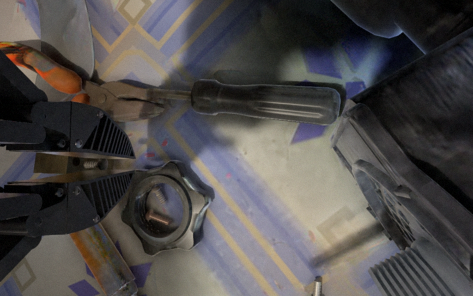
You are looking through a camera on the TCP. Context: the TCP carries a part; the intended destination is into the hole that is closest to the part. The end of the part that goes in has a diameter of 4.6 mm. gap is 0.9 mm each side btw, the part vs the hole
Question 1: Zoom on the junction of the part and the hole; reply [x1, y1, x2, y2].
[20, 130, 120, 230]
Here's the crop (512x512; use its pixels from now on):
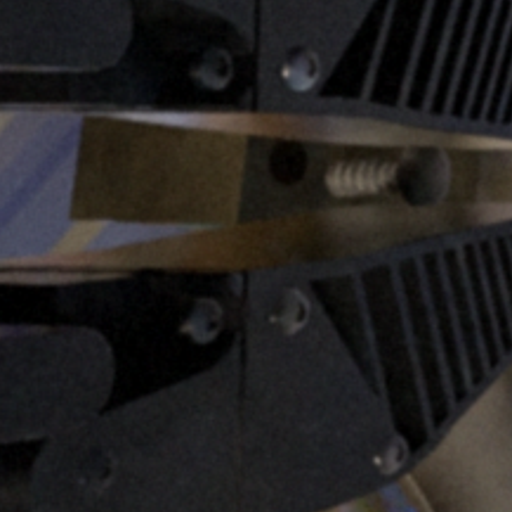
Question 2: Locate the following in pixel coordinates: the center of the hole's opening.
(288, 162)
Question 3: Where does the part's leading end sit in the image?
(326, 179)
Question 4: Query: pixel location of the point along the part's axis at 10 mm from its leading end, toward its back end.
(395, 176)
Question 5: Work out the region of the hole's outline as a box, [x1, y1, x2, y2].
[268, 138, 307, 185]
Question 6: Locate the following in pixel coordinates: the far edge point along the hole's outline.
(308, 162)
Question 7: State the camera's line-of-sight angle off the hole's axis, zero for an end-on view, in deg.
43 degrees
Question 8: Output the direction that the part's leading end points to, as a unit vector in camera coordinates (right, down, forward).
[-0.98, 0.05, 0.19]
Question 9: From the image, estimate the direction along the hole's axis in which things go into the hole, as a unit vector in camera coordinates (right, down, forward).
[-0.96, 0.00, 0.29]
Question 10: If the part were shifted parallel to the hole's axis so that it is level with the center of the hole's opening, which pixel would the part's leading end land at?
(256, 177)
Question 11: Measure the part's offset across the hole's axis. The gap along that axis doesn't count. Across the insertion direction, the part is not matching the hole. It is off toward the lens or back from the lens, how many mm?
Toward the lens, 4.7 mm.
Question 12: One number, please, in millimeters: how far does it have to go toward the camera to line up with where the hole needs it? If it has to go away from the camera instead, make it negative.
-4.7 mm
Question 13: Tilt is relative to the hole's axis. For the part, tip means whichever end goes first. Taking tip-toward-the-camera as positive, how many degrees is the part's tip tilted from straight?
5 degrees
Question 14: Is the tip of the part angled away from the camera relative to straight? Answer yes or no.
no
